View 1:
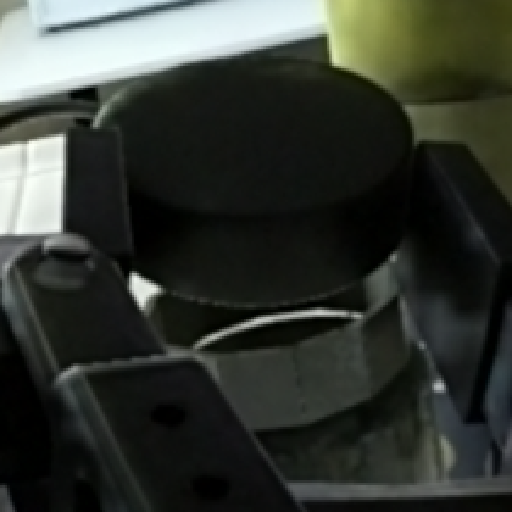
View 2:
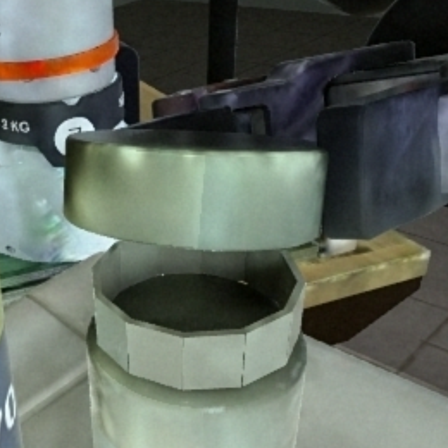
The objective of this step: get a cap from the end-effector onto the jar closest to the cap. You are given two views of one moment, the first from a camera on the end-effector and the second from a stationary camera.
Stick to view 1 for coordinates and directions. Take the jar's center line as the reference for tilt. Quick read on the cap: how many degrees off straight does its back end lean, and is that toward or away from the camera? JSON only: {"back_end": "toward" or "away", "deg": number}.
{"back_end": "toward", "deg": 16}

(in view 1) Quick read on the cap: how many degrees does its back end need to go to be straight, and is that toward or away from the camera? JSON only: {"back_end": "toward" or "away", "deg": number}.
{"back_end": "away", "deg": 16}

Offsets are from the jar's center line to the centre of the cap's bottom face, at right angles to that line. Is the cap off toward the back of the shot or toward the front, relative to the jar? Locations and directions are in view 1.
Toward the back

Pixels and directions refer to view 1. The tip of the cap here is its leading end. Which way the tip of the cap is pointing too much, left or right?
It points too much to the left.

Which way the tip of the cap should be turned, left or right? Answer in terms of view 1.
It should be turned to the right.

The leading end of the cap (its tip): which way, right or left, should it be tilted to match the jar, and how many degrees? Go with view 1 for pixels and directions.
Right, 8°
